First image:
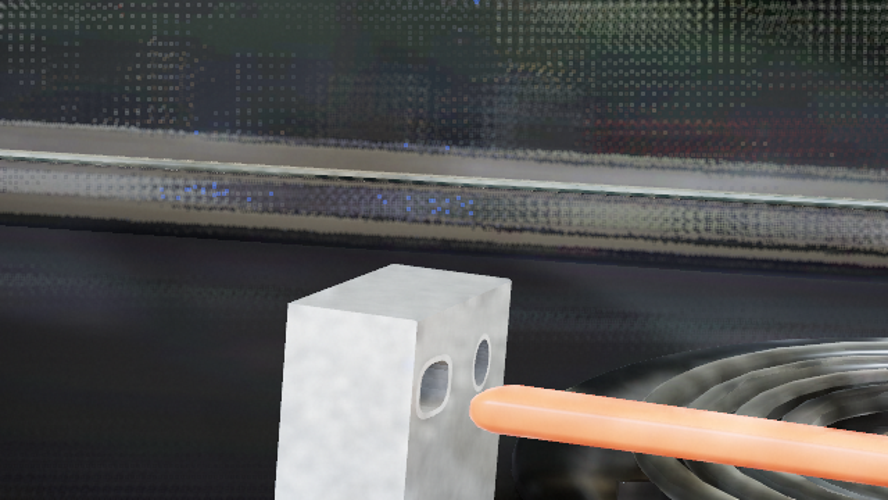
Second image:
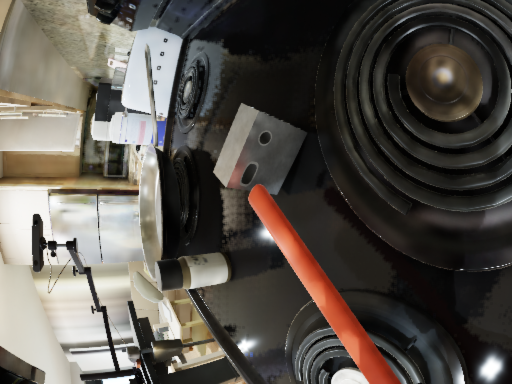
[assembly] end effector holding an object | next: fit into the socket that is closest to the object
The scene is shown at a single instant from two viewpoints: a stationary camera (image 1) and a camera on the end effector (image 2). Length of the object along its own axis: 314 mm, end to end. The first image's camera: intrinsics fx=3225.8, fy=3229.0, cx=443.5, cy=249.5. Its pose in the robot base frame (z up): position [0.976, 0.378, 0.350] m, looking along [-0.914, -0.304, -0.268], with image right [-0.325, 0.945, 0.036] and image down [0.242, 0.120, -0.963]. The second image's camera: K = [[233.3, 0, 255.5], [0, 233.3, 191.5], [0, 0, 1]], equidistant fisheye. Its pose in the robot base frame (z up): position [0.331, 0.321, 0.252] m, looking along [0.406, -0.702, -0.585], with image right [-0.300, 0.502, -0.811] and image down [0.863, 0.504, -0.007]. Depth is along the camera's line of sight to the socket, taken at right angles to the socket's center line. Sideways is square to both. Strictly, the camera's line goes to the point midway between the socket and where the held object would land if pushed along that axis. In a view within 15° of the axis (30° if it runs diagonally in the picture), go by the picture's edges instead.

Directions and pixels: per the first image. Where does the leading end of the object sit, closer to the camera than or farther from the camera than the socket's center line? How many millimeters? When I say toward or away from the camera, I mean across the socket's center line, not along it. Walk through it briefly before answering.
The first image: leading end at (478,405), socket at (434,386)
The second image: leading end at (253,190), socket at (249,174)
Let g be the gap along the axis, d the offset away from the first image's camera, and s the offset downward in the first image
s ≈ 2.5 mm
In the first image it looks 9.2 mm out along the axis: 0.95 g + 0.3 d = 9.2
In the second image it looks 6.4 mm across the axis (down is positive): -0.97 d - 0.22 s = 6.4
Solving: g = 11.9 mm, d = -7.2 mm
Final answer: Closer, 7.2 mm

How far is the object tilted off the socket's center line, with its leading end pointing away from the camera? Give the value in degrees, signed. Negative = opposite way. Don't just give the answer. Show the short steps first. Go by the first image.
If it were straight, the object would be seen about 73° from end-on
It's seen about 65° from end-on
Its back end leans 73 - 65 = 8° closer to the camera, so its leading end points farther from the camera
Final answer: 8

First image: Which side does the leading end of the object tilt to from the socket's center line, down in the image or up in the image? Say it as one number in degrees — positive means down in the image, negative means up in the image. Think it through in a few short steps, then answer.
Leading end at (478,405)
50 mm back along its center line: (715,437)
If it were straight, that would be at (725,440)
The difference has a component of 1.7 px up in the image
At about 5.25 px/mm, that's 1.7 / 5.25 = 0.3 mm
Its back end leans asin(0.3 / 50) = 0° that way
Final answer: 0
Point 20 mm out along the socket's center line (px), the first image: (529,399)
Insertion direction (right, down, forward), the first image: [-0.95, -0.12, 0.30]
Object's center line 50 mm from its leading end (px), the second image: (286,238)
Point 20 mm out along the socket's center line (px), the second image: (262,186)
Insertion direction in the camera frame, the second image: [-0.50, -0.50, 0.70]
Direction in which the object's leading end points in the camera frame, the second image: [-0.42, -0.61, 0.67]
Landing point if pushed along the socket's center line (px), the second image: (246,182)
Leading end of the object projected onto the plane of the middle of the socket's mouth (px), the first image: (421,397)
